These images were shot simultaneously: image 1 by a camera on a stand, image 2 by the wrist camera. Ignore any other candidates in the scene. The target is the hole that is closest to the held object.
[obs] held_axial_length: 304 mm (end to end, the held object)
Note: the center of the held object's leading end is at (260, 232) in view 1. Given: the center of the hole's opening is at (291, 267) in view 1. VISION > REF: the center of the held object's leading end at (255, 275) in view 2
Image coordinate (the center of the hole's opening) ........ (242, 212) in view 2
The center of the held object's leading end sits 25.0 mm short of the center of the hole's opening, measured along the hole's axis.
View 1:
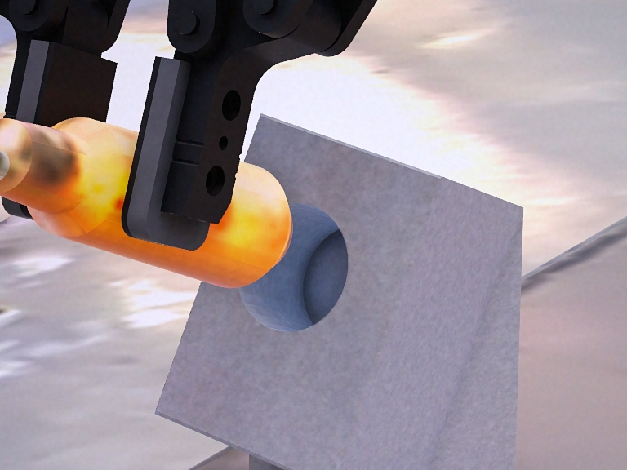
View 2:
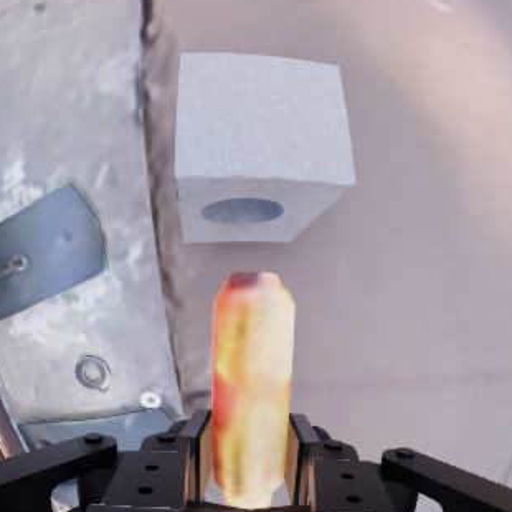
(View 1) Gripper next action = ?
Swing the held object's back end 4° toward the camera, pivoting on its leading end. Shift the held object 6.0 mm down in the image and 3.3 mm away from the camera. Then push it straight in.
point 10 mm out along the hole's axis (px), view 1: (272, 262)
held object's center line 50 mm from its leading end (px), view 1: (133, 197)
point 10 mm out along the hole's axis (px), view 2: (243, 238)
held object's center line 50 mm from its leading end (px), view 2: (249, 419)
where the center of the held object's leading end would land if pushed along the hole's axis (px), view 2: (252, 207)
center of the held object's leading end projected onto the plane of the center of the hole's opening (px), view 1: (310, 246)
